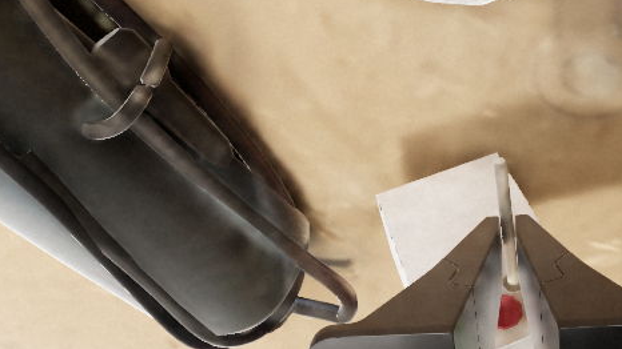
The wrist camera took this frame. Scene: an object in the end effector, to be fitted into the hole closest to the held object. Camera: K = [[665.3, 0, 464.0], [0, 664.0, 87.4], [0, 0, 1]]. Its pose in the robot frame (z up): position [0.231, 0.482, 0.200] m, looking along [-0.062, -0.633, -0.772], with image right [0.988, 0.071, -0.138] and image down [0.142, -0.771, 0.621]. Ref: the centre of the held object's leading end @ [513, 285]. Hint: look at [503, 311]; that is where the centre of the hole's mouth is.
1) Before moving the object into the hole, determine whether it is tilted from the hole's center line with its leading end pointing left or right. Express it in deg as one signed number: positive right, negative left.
0

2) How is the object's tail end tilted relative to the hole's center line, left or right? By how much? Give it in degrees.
0 degrees

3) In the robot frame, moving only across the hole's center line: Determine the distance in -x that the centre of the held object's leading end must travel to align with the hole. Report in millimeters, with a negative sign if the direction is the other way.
4.0

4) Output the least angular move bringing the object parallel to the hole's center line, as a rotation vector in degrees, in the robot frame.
[1, 0, 0]

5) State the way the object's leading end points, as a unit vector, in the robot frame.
[0.19, -0.98, 0.01]

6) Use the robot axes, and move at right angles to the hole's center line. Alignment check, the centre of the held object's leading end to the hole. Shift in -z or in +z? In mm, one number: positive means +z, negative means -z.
2.3

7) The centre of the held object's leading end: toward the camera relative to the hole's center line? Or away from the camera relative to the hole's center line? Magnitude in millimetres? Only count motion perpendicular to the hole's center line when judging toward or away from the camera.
away, 1.5 mm
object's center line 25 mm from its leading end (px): [508, 234]
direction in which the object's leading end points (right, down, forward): [0.11, 0.79, 0.60]
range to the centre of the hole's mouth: 23.0 cm
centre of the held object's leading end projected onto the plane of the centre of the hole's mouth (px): [516, 305]
